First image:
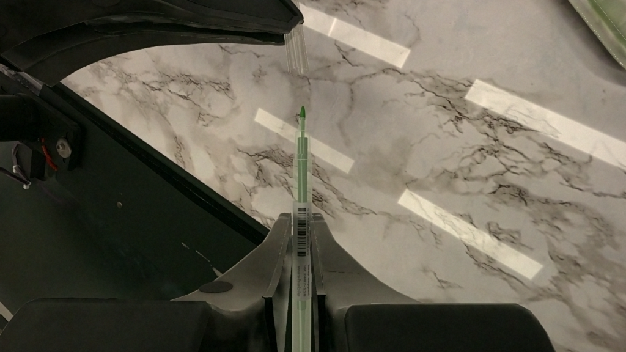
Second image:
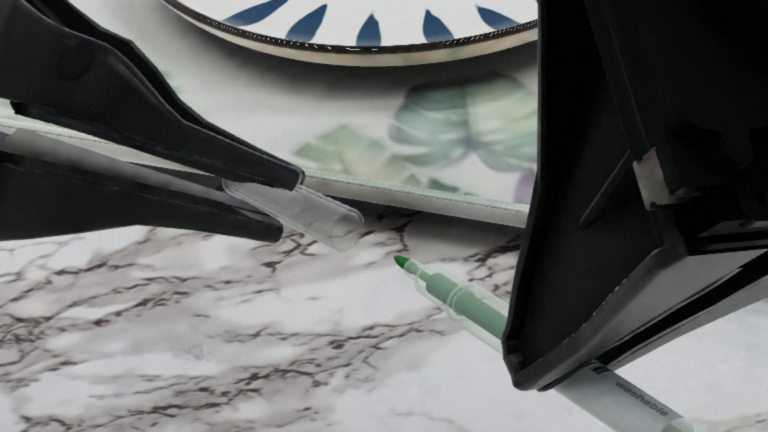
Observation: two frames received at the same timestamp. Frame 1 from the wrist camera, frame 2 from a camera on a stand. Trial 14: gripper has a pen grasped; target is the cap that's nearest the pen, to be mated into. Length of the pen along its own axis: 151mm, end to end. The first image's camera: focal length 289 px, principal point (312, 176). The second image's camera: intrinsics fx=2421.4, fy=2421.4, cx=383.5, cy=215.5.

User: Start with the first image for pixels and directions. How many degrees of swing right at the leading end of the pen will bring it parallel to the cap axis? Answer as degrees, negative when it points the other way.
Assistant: -8.3

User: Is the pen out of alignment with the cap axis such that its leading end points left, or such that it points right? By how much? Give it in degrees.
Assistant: right, 8.3 degrees
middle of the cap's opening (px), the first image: (299, 71)
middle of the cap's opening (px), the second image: (347, 230)
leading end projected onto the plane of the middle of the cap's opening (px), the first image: (298, 72)
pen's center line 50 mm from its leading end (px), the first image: (302, 204)
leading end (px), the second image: (394, 256)
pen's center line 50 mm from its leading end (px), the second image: (527, 344)
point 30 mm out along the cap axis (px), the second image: (436, 275)
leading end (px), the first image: (302, 105)
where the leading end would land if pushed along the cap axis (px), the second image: (345, 232)
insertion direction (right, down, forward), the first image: [-0.14, -0.99, -0.03]

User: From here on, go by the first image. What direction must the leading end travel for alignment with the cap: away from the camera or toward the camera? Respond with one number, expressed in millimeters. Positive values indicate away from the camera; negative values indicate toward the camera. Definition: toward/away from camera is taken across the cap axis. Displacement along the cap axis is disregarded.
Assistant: -0.3

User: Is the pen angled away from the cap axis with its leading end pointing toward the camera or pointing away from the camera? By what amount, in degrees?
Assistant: toward, 1.3 degrees
